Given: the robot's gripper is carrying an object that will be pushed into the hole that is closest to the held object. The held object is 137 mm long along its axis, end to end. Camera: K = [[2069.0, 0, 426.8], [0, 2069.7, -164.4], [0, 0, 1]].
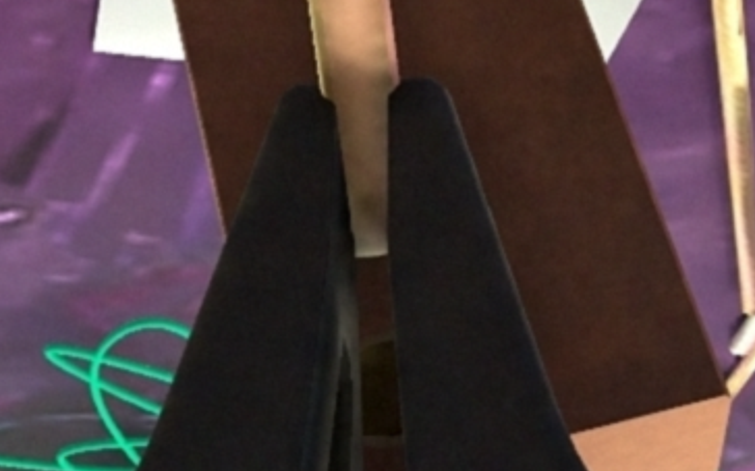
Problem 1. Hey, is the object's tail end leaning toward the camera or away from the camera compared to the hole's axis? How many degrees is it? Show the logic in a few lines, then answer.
If it were straight, the object would be seen about 30° from end-on
It's seen about 33° from end-on
Its tail end leans 33 - 30 = 3° away from the camera, so its leading end points toward the camera
=> Away, 3 degrees
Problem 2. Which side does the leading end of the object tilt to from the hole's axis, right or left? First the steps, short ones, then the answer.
Leading end at [380, 237]
20 mm back along its center line: [356, 56]
If it were straight, that would be at [366, 69]
The difference has a component of 8.8 px left
At about 16.73 px/mm, that's 8.8 / 16.73 = 0.5 mm
Its tail end leans asin(0.5 / 20) = 1° that way, so its leading end points right
=> Right
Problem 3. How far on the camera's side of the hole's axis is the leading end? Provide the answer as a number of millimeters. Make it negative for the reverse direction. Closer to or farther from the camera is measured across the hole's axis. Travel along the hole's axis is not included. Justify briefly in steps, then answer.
Leading end at [380, 237], hole at [393, 387]
Gap along the axis ≈ 17.9 mm
Pushed straight in, it lands at [391, 359]
Its miss has a component of 27.6 px away from the camera
Scale that way ≈ 12.67 px/mm
Offset = 27.6 / 12.67 = 2.2 mm
=> -2.2
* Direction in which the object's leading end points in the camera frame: [0.06, 0.68, 0.73]
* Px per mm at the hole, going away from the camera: 12.8
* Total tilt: 3 degrees
